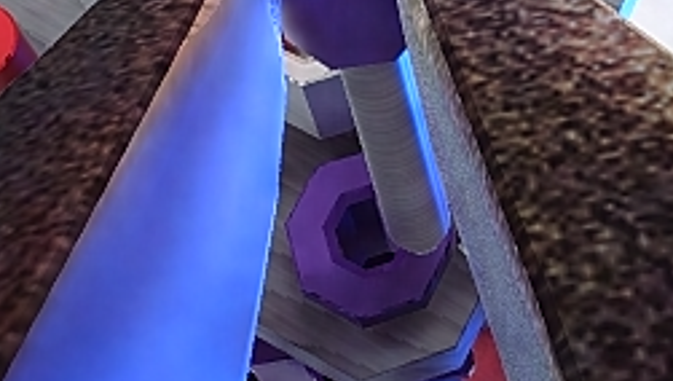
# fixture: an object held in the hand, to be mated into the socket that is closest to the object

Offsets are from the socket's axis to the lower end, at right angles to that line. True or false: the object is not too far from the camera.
True
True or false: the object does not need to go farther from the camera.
False
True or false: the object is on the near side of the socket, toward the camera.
True
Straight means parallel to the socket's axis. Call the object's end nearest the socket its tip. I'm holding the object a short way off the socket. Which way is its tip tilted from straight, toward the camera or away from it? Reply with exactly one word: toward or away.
toward
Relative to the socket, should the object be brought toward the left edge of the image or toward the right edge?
It should be brought toward the left edge.
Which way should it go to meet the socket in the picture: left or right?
Left
